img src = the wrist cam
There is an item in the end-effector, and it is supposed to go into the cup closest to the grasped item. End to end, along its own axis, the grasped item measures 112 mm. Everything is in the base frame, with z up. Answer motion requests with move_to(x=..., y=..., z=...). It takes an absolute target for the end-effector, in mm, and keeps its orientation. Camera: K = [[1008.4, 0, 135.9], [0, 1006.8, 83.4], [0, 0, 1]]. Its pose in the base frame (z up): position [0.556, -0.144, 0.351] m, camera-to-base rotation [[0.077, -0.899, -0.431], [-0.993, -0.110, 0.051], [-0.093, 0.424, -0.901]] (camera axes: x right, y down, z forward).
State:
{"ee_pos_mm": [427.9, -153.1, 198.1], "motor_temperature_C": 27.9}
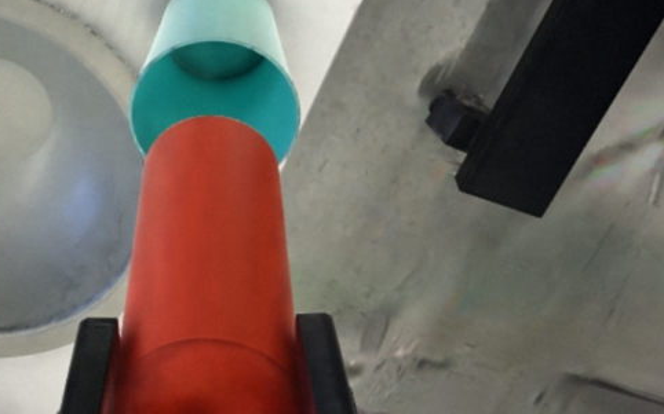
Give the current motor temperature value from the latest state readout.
27.9 C
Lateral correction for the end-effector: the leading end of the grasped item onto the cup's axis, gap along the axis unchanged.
move_to(x=426.8, y=-153.1, z=198.1)
